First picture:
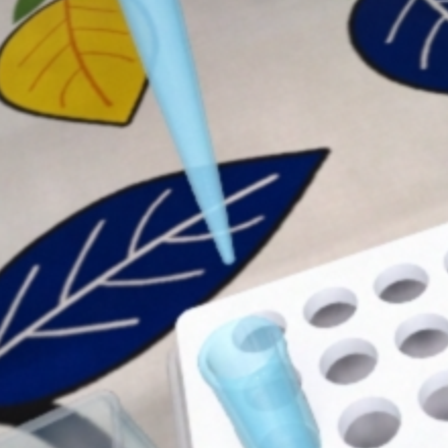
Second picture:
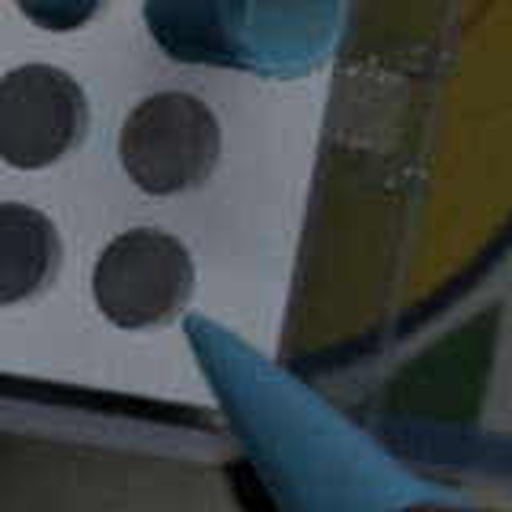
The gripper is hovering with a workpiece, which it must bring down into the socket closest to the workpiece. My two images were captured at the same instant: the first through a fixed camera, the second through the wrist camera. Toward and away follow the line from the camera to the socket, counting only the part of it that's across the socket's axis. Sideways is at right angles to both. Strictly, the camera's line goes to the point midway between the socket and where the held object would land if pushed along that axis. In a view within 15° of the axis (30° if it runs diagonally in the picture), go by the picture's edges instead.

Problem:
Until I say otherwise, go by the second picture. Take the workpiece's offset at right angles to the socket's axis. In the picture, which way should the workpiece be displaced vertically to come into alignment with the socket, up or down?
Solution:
Up
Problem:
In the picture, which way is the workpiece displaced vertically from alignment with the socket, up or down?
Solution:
Down
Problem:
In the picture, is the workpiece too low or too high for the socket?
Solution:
It's too low in the picture.
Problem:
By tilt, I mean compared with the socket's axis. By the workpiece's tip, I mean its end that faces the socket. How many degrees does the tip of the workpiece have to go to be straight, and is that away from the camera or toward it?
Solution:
3°, toward the camera
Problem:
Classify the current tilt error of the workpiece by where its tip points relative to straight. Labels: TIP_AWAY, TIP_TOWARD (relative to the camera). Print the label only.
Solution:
TIP_AWAY
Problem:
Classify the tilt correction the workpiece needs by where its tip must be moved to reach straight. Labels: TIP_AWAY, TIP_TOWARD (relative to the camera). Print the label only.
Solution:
TIP_TOWARD
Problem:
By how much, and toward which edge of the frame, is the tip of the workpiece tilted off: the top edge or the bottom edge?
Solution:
9° toward the top edge
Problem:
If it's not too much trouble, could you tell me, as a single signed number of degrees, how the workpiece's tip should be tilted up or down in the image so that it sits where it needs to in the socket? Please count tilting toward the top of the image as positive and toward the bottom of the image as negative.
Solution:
-9°
